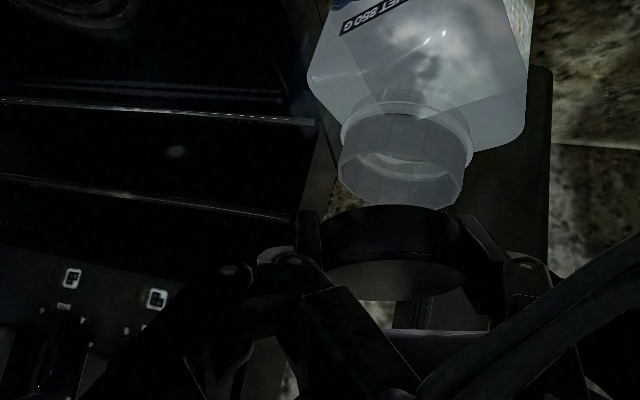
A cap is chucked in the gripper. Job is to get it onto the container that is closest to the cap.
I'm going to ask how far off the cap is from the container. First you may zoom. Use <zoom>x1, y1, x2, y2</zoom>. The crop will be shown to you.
<zoom>280, 80, 510, 310</zoom>
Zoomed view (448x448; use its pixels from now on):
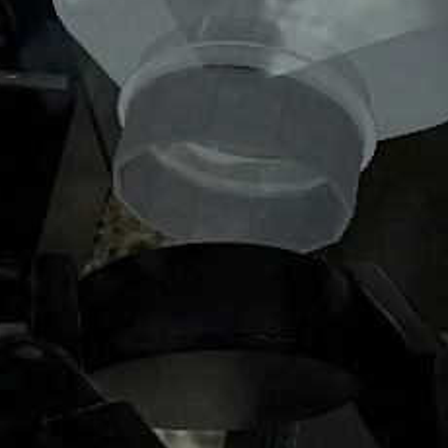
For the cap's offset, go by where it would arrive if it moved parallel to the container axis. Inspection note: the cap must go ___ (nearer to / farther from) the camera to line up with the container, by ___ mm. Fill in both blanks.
Nearer to, 3.1 mm
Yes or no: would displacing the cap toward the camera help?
Yes
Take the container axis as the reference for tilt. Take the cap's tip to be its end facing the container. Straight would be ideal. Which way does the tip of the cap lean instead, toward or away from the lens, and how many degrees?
Away from the lens, 1.9°
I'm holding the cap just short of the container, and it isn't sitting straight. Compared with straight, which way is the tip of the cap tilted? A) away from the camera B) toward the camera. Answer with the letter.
A
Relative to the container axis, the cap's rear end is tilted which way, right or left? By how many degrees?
right, 13.6 degrees
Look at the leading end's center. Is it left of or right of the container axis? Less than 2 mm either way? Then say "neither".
neither
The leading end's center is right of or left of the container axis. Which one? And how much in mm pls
left, 0.2 mm
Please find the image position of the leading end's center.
(206, 303)
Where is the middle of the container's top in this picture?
(227, 204)
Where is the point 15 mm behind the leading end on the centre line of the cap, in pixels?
(210, 376)
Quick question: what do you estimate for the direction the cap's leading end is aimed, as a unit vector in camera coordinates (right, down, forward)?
[0.02, -0.89, 0.46]
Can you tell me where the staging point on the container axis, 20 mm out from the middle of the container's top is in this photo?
(209, 292)
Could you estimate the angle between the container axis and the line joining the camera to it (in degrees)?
62.0 degrees
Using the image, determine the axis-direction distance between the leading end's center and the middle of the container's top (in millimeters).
21.1 mm
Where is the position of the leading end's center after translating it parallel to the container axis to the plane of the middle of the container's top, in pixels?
(224, 210)
